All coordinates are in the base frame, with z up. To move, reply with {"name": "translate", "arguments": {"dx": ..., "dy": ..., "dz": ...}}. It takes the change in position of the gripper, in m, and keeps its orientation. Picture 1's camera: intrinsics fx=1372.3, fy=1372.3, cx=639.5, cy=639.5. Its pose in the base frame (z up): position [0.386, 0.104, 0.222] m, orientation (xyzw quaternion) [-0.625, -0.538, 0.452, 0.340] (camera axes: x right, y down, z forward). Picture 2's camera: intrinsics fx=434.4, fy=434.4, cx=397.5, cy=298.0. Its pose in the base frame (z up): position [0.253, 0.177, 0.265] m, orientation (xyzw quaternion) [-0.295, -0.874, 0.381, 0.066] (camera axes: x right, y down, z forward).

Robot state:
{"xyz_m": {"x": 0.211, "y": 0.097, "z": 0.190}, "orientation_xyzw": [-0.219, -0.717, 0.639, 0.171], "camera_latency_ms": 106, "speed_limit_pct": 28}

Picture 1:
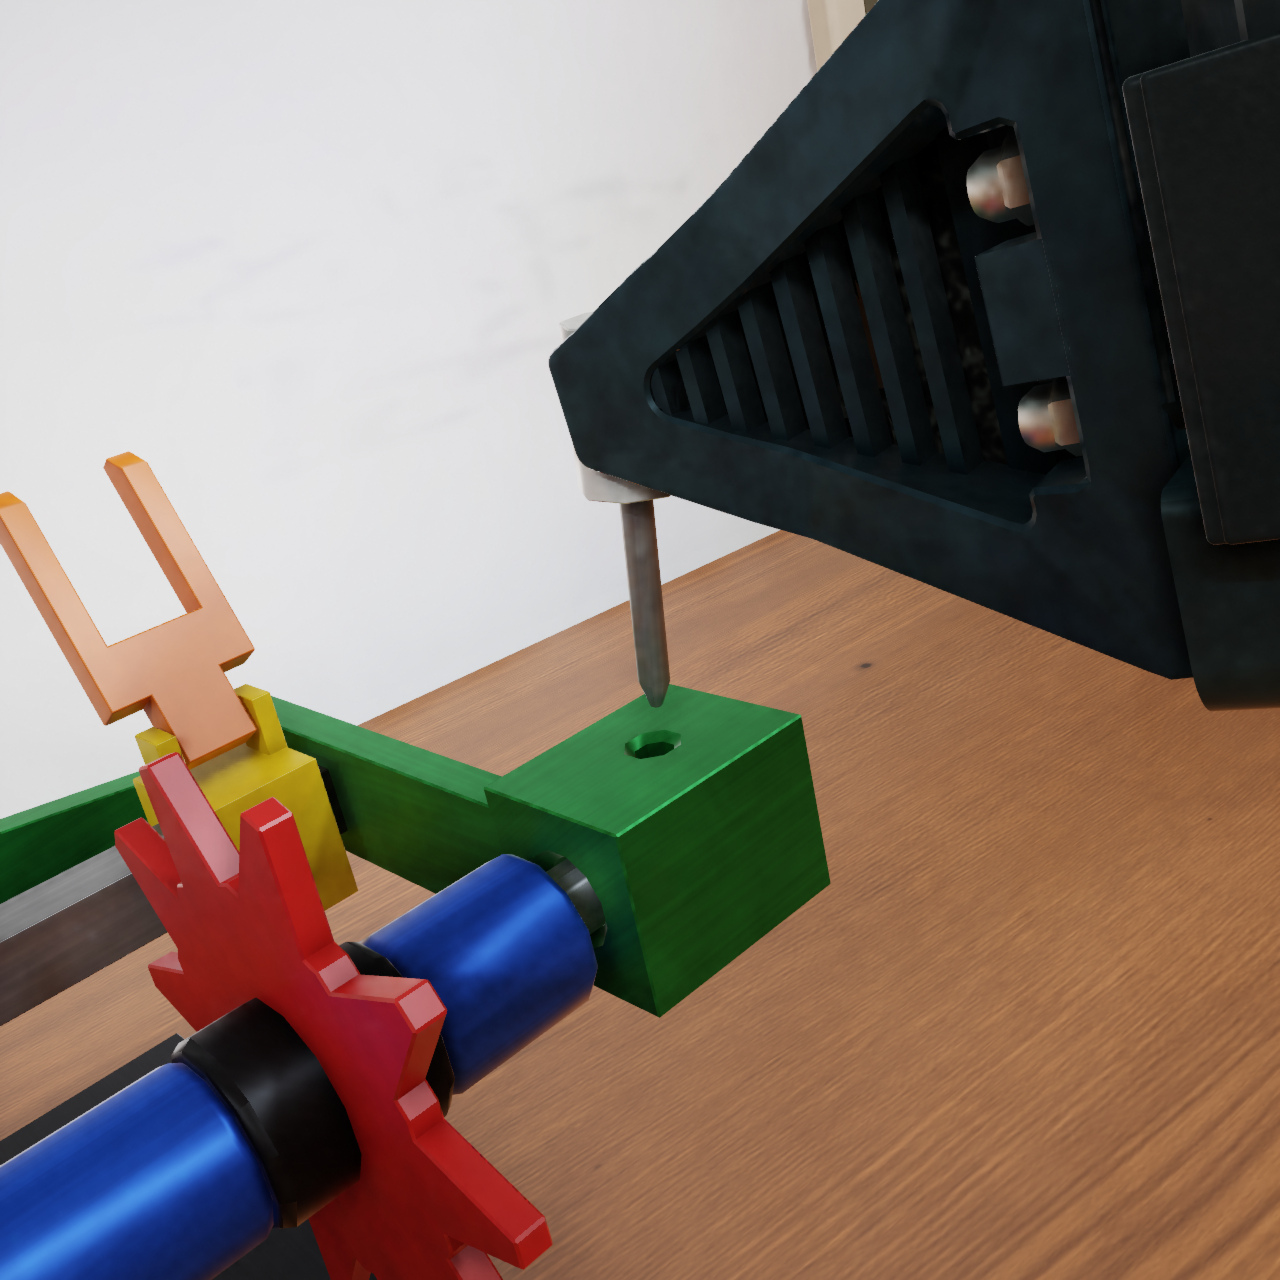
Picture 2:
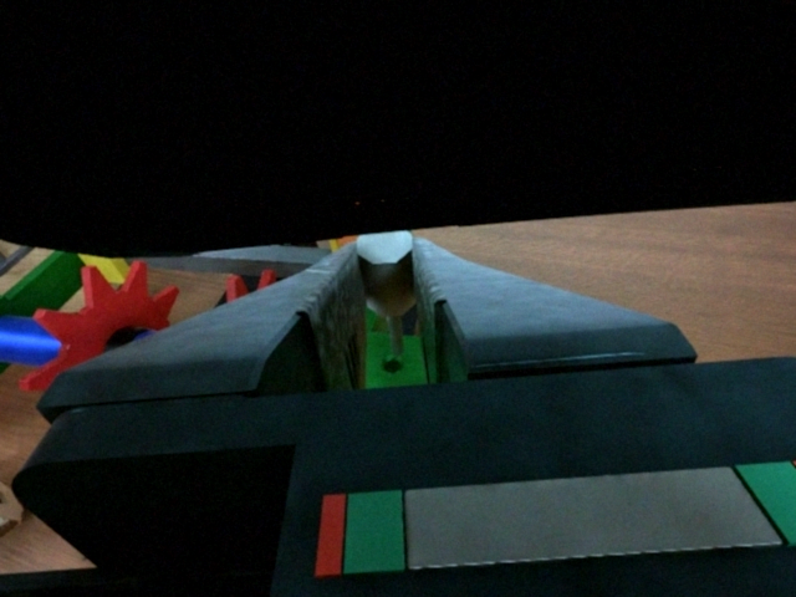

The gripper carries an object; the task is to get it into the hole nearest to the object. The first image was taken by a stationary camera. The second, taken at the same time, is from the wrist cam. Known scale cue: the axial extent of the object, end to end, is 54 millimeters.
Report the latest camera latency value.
106 ms
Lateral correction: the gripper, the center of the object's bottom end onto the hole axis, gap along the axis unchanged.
{"name": "translate", "arguments": {"dx": 0.002, "dy": -0.002, "dz": 0.000}}
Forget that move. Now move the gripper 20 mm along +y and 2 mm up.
{"name": "translate", "arguments": {"dx": 0.000, "dy": 0.020, "dz": 0.002}}
